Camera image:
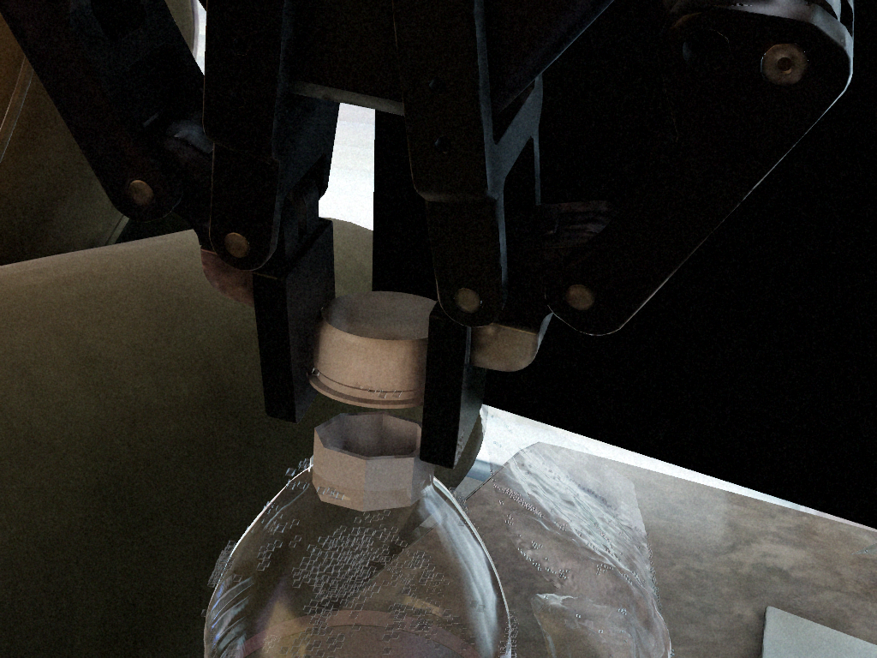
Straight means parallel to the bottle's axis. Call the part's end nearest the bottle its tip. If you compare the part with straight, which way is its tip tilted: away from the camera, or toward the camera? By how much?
Away from the camera, 5 degrees
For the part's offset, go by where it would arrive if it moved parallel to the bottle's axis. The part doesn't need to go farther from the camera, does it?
No, it doesn't.
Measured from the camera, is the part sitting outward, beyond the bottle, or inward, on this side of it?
Outward
